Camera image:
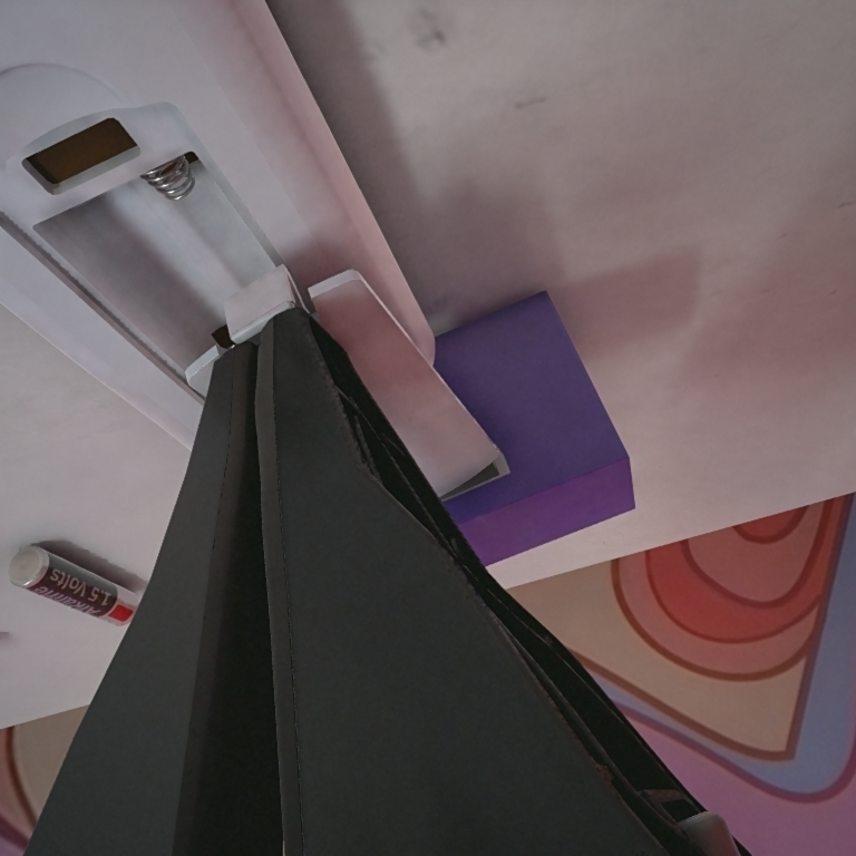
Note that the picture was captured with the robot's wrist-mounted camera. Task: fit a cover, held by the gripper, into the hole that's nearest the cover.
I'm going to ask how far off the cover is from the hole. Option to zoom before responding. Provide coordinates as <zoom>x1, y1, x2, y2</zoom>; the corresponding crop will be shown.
<zoom>140, 110, 650, 620</zoom>
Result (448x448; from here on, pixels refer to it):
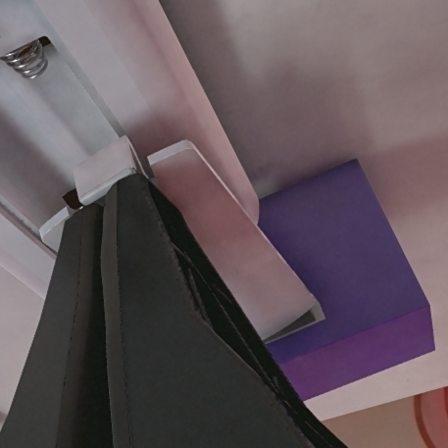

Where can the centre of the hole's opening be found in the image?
[251, 333]

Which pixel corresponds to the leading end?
[267, 331]

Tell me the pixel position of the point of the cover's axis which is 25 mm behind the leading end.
[219, 287]

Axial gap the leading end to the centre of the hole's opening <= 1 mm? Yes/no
Yes

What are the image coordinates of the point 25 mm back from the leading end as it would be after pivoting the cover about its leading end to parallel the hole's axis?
[232, 281]

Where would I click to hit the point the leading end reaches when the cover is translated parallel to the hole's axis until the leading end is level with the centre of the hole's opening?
[268, 332]

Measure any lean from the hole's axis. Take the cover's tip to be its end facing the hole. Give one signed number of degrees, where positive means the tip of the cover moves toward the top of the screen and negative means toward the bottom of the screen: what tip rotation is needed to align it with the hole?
-2

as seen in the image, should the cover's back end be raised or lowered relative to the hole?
it should be raised.

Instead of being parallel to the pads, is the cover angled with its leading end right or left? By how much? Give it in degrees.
1 deg right

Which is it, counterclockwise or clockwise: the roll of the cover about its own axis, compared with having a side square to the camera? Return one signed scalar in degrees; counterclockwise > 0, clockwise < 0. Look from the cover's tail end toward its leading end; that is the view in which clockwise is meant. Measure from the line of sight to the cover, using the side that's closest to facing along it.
-21

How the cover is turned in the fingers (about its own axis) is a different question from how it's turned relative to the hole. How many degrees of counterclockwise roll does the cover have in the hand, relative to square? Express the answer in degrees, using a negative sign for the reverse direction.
2

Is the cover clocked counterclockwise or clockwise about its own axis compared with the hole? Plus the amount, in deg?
5 deg counterclockwise

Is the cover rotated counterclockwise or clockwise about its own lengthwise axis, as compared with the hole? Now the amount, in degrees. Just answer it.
5 deg counterclockwise

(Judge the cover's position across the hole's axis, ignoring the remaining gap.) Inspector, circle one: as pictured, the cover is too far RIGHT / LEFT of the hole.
Right

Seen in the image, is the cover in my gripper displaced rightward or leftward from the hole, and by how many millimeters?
Rightward, 4 mm

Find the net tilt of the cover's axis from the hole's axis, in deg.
6
